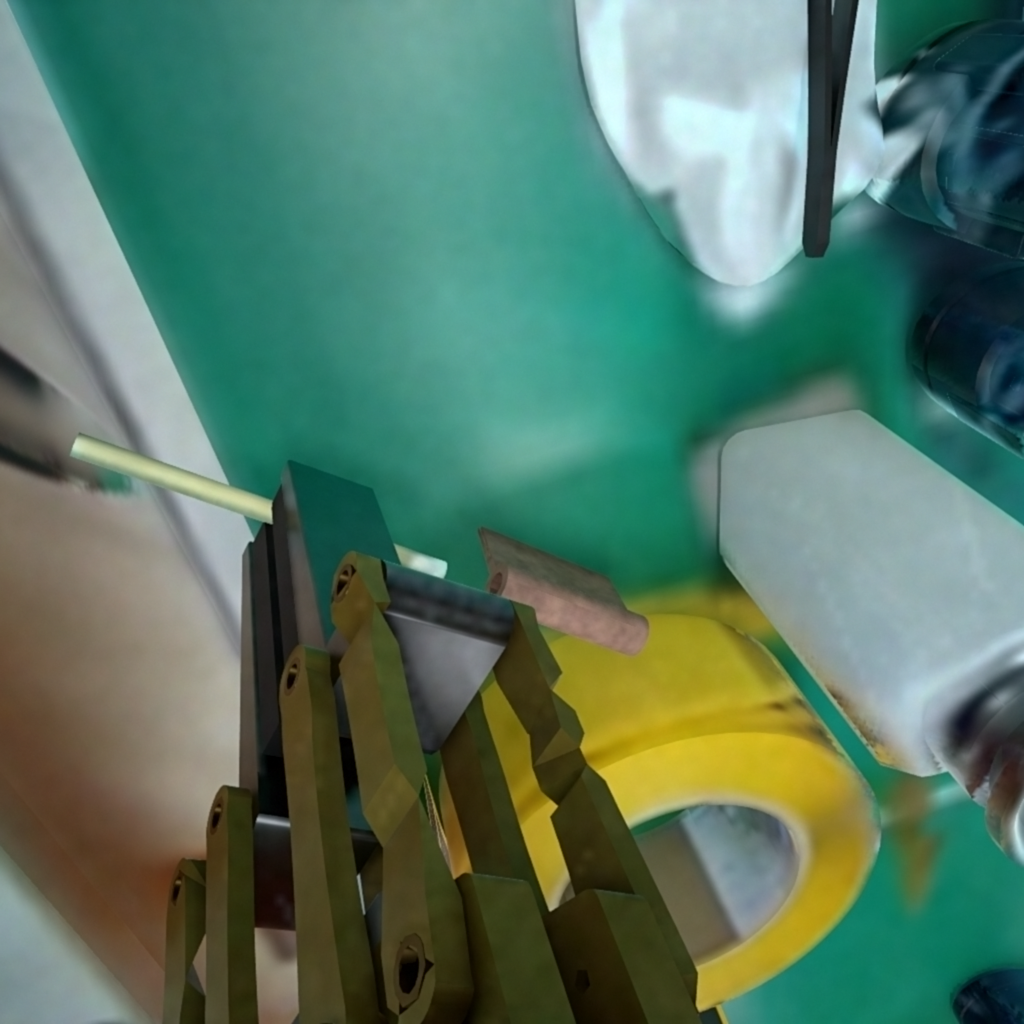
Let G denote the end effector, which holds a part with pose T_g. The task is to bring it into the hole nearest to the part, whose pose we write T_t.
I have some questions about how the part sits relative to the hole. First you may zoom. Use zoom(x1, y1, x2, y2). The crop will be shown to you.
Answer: zoom(370, 530, 540, 700)
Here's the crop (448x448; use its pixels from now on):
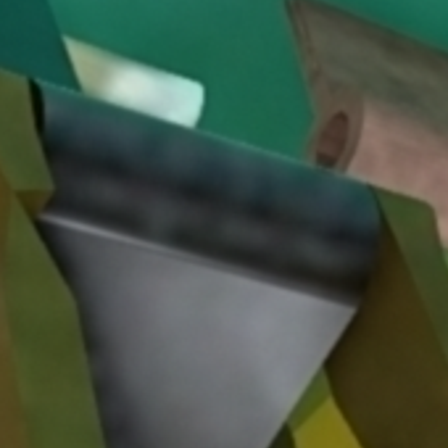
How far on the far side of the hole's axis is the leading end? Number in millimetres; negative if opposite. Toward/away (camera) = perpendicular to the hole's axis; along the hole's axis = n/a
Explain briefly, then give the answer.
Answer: Leading end at (190, 110), hole at (332, 141)
Gap along the axis ≈ 14.1 mm
Pushed straight in, it lands at (315, 156)
Its miss has a component of 11.2 px further from the camera
Scale that way ≈ 4.24 px/mm
Offset = 11.2 / 4.24 = 2.6 mm
So: 2.6
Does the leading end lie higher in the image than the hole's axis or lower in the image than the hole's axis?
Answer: Lower
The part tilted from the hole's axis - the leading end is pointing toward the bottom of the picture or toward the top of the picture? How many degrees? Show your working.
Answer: Leading end at (190, 110)
10 mm back along its center line: (96, 77)
If it were straight, that would be at (97, 76)
The difference has a component of 1.9 px toward the bottom of the picture
At about 10.64 px/mm, that's 1.9 / 10.64 = 0.2 mm
Its back end leans asin(0.2 / 10) = 1° that way, so its leading end points toward the top of the picture
So: Up, 1 degree
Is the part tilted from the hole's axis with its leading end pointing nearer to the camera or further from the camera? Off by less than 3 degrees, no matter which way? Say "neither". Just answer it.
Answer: neither
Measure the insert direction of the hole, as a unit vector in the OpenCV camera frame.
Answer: [0.84, 0.35, 0.41]
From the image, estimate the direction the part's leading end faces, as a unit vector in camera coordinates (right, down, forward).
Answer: [0.85, 0.33, 0.41]
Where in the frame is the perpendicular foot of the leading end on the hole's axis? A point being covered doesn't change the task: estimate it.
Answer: (206, 94)
